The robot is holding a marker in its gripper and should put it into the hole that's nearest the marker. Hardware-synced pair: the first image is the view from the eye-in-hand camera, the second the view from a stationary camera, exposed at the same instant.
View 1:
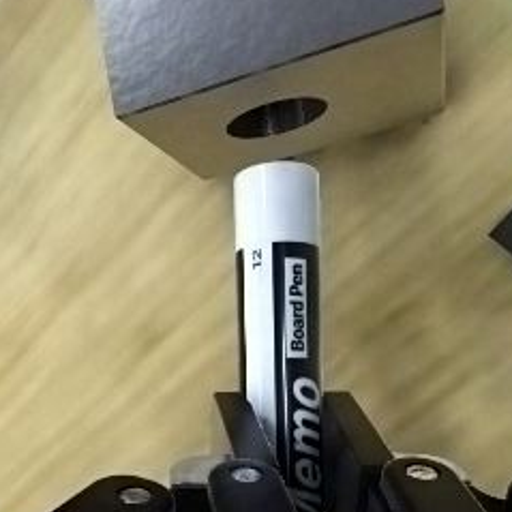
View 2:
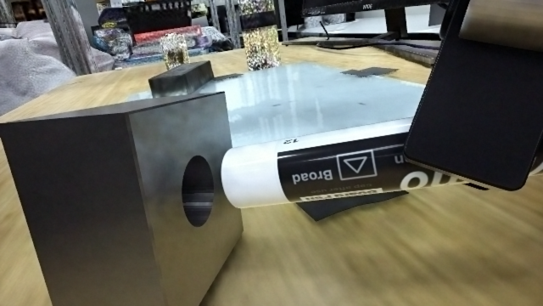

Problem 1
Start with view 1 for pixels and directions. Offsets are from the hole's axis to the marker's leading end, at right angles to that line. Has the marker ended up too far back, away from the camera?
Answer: No
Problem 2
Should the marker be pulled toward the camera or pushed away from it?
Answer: pushed
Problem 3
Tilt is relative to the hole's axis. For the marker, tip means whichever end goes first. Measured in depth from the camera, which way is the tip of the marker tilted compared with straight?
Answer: Away from the camera
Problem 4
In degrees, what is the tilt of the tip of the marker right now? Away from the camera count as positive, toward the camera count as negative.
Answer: +7°
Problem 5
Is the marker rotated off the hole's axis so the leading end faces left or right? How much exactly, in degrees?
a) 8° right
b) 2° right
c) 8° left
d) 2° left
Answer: a
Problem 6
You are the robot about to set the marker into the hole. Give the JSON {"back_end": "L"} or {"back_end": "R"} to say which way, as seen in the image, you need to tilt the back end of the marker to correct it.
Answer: {"back_end": "R"}
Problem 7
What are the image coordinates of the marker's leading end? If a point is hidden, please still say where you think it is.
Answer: (275, 176)
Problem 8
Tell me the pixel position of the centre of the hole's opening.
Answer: (276, 119)
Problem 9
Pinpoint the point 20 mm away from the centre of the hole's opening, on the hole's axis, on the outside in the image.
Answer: (292, 207)
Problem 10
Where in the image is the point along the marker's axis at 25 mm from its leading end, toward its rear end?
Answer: (278, 288)
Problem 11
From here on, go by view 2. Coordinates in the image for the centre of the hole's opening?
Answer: (199, 190)
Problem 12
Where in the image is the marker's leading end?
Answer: (236, 177)
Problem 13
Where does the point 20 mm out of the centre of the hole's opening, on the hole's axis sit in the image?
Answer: (260, 189)
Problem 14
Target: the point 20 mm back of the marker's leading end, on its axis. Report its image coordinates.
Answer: (299, 169)
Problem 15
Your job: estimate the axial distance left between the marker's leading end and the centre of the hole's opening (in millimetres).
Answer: 13
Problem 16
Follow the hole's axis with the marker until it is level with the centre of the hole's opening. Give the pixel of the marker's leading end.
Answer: (195, 179)
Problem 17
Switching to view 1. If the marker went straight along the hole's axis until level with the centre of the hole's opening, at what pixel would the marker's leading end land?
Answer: (265, 115)
